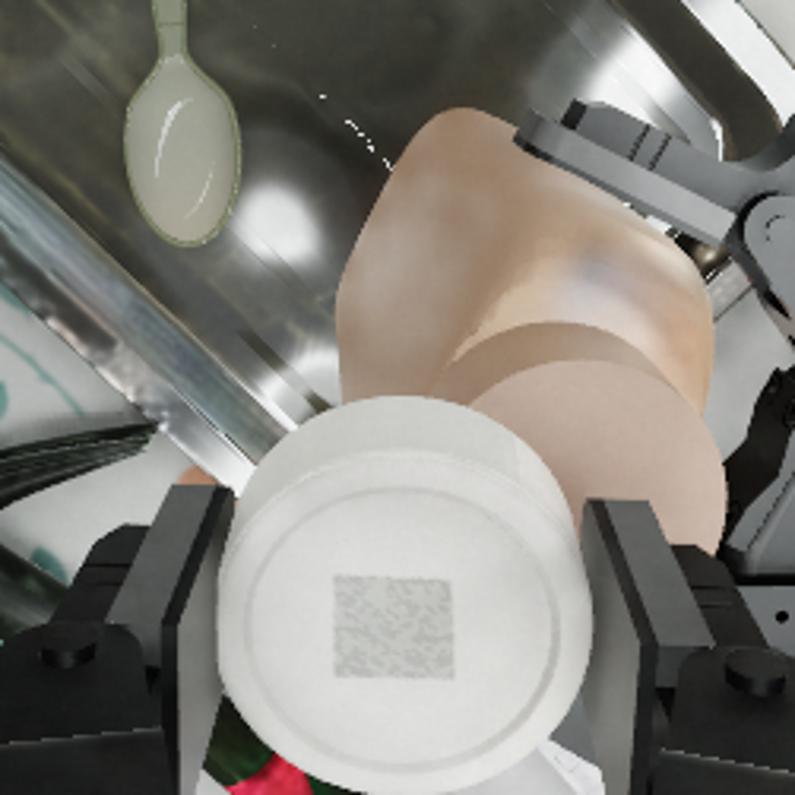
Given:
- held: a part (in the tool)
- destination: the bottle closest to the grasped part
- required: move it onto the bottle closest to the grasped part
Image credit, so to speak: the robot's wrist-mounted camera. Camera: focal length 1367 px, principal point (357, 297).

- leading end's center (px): (401, 560)
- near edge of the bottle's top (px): (533, 366)
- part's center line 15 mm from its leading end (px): (401, 621)
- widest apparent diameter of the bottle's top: 307 px
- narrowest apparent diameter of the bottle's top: 284 px
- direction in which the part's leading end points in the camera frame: [0.03, -0.25, 0.97]
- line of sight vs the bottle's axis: 25 deg
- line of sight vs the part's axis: 26 deg
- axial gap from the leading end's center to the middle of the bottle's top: 3 mm
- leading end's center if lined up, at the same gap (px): (579, 517)
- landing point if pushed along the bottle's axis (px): (400, 550)
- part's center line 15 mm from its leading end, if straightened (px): (410, 618)
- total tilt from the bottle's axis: 4 deg
